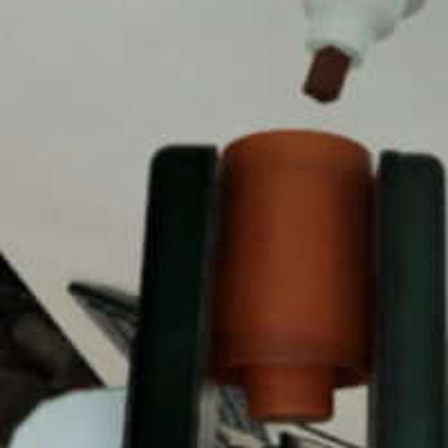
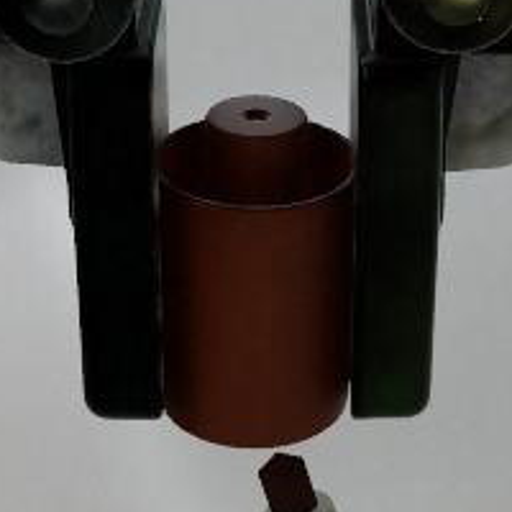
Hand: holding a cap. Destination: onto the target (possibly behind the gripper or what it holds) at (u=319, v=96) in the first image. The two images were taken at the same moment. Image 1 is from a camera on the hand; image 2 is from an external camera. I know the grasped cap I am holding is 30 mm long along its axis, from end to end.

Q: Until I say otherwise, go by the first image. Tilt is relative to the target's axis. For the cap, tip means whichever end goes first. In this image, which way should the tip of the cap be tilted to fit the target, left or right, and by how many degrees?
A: Right, 16 degrees

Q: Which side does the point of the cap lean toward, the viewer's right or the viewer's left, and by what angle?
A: The viewer's left, 16°
